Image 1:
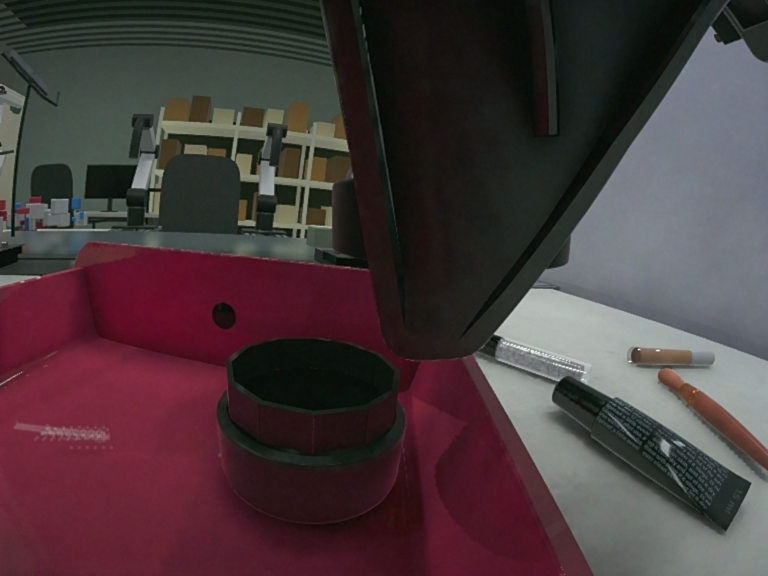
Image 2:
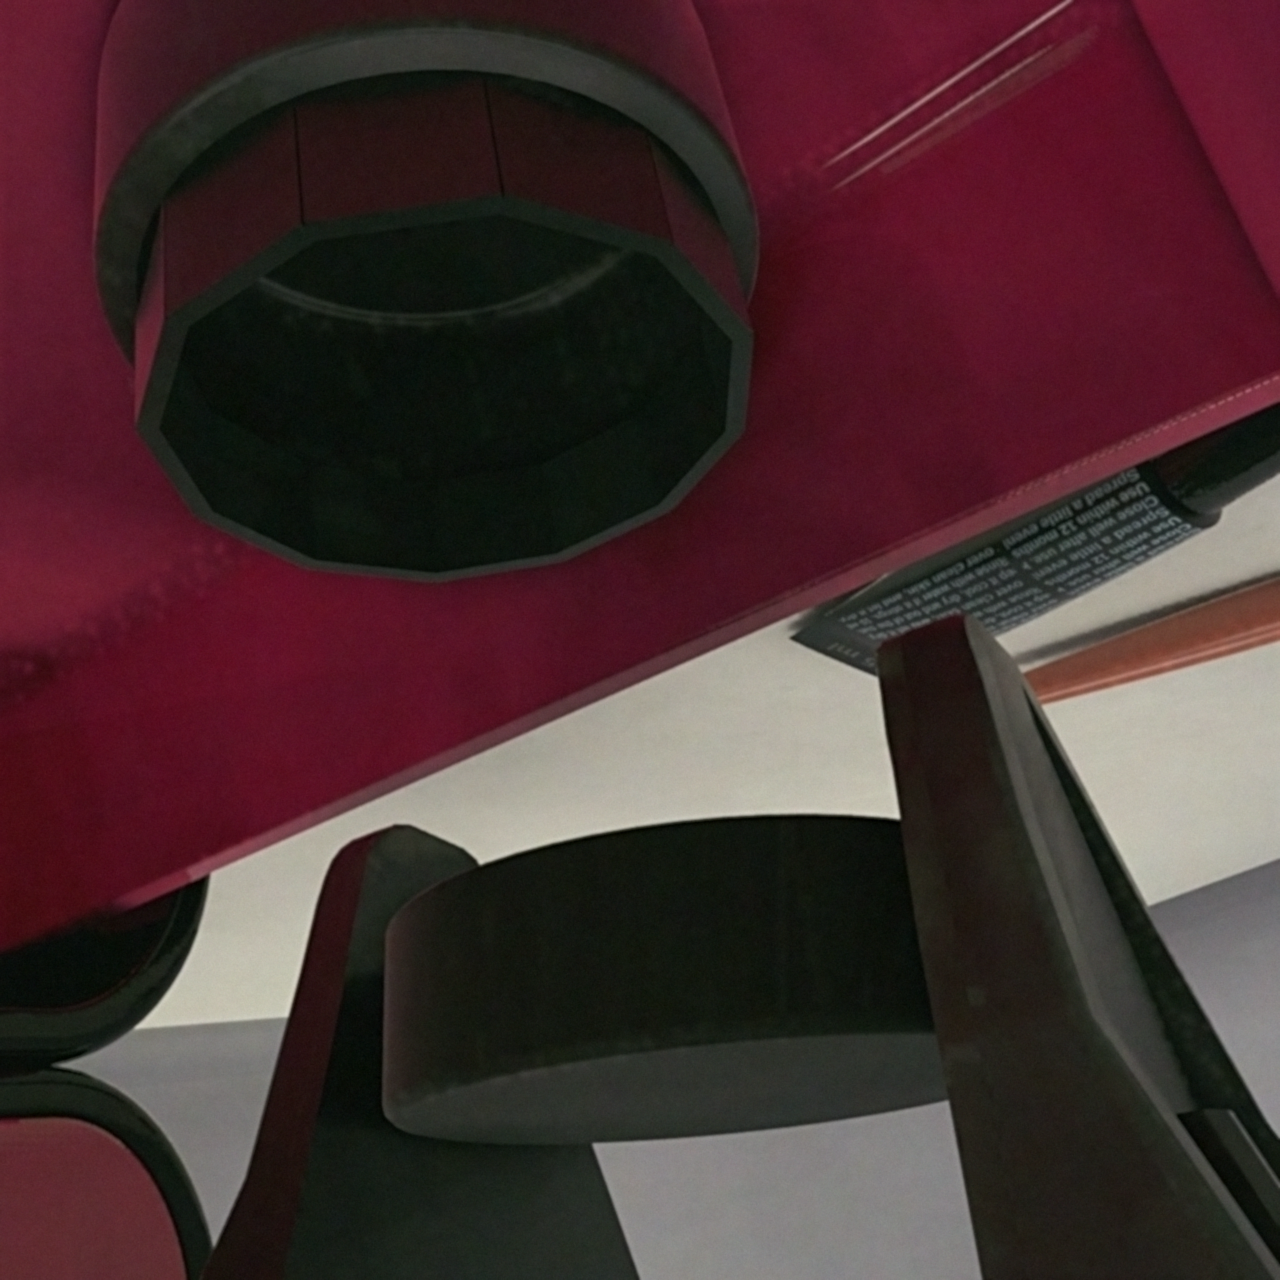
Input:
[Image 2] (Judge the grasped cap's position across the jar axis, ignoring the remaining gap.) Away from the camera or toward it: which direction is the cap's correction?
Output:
Toward the camera.
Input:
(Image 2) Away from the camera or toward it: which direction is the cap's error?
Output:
Away from the camera.
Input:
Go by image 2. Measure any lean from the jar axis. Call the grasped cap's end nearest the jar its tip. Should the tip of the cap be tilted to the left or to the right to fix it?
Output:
The tip should be tilted to the left.
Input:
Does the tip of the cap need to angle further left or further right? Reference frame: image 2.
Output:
Further left
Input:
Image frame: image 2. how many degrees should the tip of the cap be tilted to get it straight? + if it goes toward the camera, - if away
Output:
+2.9°
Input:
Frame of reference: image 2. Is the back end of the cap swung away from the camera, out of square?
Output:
No
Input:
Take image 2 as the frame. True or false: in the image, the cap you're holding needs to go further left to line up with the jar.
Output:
True
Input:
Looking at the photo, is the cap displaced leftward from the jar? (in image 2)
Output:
No
